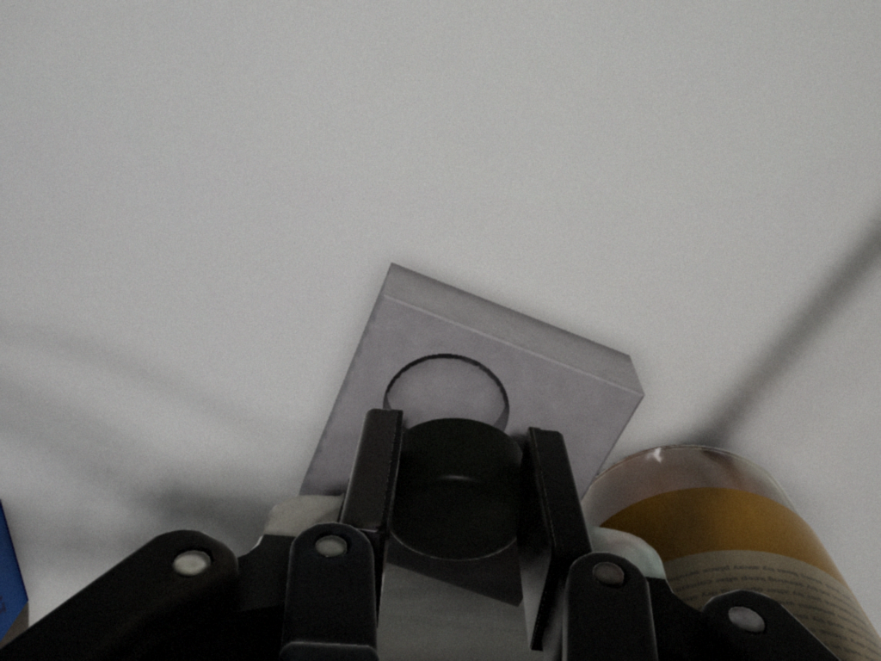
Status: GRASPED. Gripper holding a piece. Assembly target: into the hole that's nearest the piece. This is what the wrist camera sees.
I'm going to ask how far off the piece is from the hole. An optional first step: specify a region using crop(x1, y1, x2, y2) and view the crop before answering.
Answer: crop(340, 310, 630, 600)
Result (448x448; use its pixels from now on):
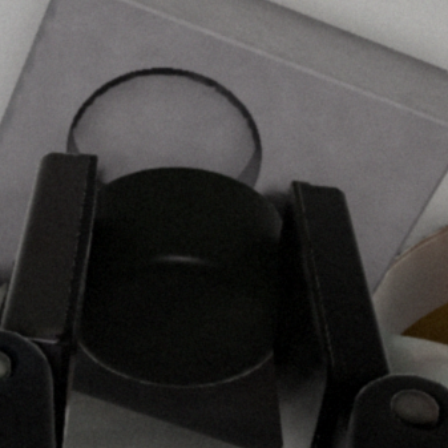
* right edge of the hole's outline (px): (262, 159)
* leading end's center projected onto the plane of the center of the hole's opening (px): (182, 154)
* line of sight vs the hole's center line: 31°
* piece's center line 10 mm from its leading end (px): (176, 297)
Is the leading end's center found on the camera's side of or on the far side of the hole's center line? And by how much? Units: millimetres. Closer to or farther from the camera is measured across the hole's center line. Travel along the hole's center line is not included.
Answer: 0.4 mm to the camera's side
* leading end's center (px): (179, 237)
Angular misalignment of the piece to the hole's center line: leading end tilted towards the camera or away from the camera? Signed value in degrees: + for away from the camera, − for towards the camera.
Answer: -16
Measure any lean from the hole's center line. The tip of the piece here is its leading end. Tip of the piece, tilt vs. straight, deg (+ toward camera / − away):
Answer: 16°
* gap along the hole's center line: 22.1 mm
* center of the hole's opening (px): (163, 155)
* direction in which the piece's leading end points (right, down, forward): [0.05, -0.66, 0.75]
